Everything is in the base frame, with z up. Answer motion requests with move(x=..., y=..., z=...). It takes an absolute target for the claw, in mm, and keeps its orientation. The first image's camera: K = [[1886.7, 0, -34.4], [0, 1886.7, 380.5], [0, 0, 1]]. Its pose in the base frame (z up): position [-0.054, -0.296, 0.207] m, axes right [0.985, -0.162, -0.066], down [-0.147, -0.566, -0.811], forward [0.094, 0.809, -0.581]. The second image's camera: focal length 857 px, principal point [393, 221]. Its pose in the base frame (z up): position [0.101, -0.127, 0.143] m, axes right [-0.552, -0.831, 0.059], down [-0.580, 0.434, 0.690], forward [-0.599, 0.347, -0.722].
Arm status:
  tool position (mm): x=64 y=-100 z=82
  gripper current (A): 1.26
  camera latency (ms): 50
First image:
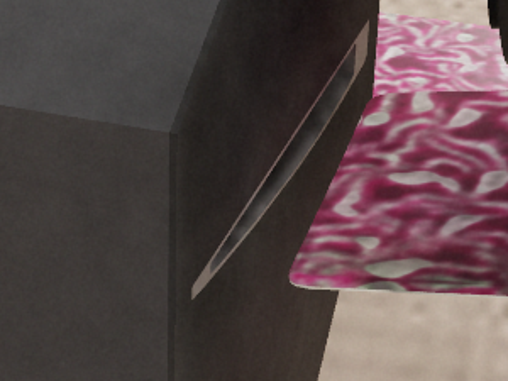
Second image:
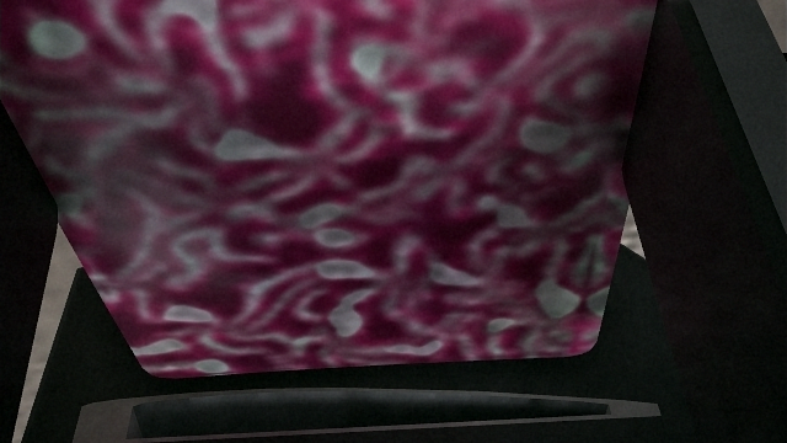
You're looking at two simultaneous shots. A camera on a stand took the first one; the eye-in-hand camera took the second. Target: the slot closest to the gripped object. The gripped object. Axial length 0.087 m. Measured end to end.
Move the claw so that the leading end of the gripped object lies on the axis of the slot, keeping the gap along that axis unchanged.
move(x=64, y=-100, z=84)
